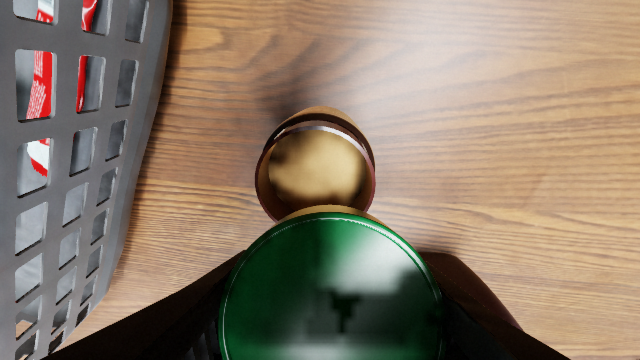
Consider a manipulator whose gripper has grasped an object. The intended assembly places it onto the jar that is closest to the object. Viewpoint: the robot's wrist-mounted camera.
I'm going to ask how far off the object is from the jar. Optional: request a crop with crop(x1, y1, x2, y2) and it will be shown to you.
crop(170, 20, 510, 360)
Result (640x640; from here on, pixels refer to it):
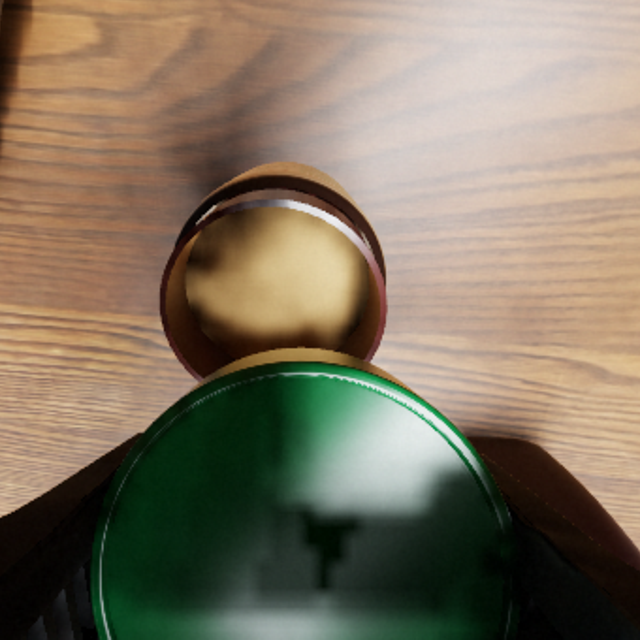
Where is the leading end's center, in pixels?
(300, 515)
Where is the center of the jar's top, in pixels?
(271, 314)
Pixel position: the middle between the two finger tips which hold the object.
(301, 469)
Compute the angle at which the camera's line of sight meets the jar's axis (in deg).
24 deg
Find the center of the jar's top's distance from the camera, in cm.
11.0 cm
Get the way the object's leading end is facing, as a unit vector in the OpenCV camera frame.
[0.04, 0.03, 1.00]
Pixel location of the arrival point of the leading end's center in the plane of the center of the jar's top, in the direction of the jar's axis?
(302, 404)
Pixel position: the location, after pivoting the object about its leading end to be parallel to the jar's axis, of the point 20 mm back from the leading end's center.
(299, 622)
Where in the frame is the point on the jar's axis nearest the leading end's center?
(256, 399)
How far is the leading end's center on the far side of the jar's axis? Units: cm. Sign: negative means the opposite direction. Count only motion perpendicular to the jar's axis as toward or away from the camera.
2.68
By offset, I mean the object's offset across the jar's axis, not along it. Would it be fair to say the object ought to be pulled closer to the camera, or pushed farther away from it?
pulled
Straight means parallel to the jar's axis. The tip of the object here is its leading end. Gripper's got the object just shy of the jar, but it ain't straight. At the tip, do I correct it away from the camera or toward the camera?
Toward
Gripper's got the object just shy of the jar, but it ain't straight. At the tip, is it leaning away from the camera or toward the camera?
Away
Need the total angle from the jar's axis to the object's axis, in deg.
24 deg
